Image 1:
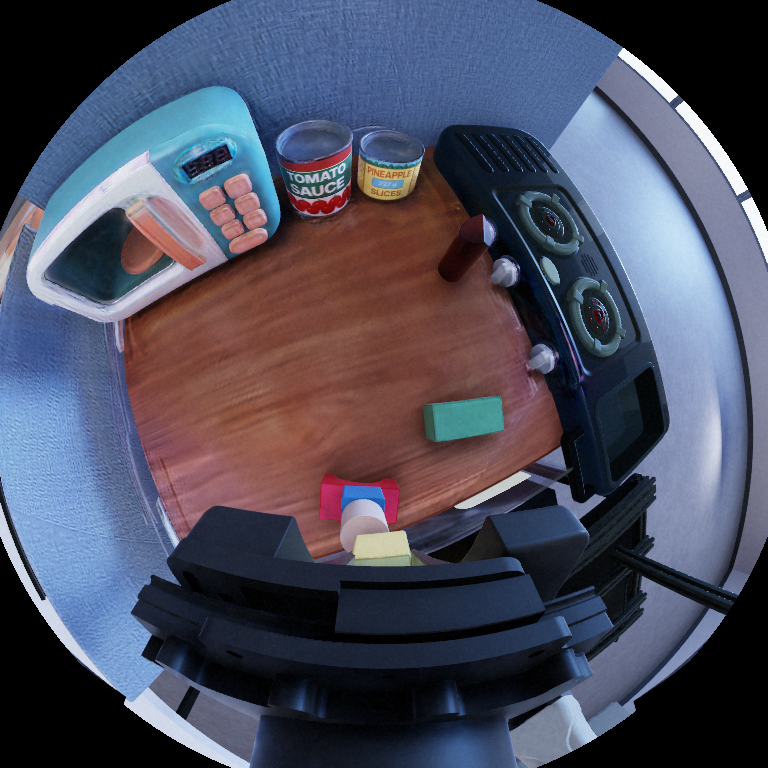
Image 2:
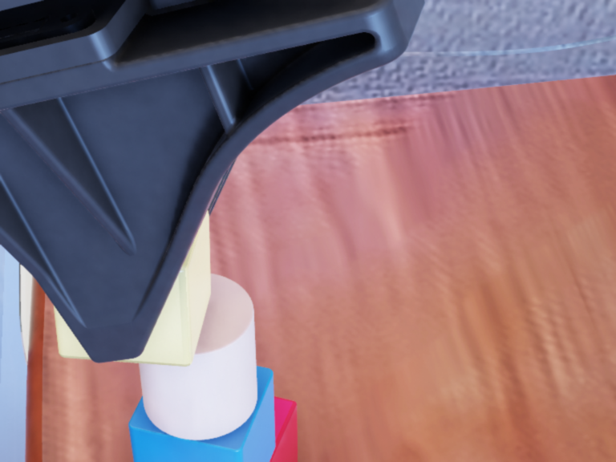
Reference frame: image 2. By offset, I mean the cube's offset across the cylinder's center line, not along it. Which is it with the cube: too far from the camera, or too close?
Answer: Too close to the camera, 5.5 mm.
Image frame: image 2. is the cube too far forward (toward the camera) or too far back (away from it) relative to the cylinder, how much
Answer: too far forward, 5.5 mm
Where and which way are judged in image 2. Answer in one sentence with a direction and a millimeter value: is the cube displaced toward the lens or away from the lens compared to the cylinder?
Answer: It is displaced 5.5 mm toward the lens.
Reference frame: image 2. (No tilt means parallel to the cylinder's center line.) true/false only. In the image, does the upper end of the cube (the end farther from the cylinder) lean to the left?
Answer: false
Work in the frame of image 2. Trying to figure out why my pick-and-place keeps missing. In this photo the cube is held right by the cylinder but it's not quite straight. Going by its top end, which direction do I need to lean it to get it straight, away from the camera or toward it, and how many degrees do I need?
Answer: Toward the camera, 6°
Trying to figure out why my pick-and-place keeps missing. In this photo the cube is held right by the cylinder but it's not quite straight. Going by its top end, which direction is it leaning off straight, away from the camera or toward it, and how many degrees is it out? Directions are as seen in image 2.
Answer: Away from the camera, 6°
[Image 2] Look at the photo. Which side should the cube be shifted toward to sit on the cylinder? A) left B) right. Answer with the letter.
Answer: B
